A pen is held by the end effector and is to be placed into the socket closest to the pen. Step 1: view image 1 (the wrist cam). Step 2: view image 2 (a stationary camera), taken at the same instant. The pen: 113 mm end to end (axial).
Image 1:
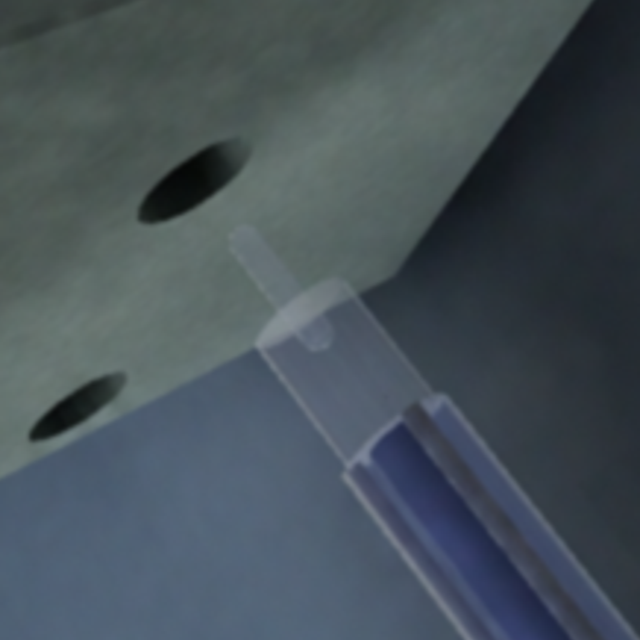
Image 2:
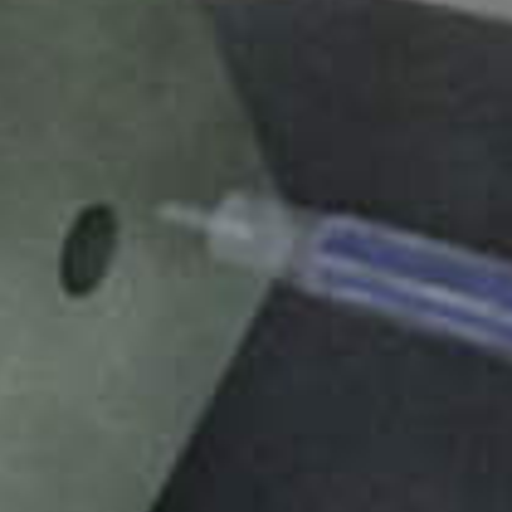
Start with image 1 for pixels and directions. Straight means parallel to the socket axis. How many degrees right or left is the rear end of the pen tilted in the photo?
2.9° right.
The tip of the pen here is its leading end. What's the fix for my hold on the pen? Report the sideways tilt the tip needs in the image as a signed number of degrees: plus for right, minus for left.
2.9°
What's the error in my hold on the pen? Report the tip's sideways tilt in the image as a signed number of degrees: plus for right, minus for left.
-2.9°
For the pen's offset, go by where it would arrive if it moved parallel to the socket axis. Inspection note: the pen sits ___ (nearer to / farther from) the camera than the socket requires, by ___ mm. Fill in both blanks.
Nearer to, 6 mm
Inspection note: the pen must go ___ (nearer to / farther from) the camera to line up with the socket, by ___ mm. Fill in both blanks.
Farther from, 6 mm
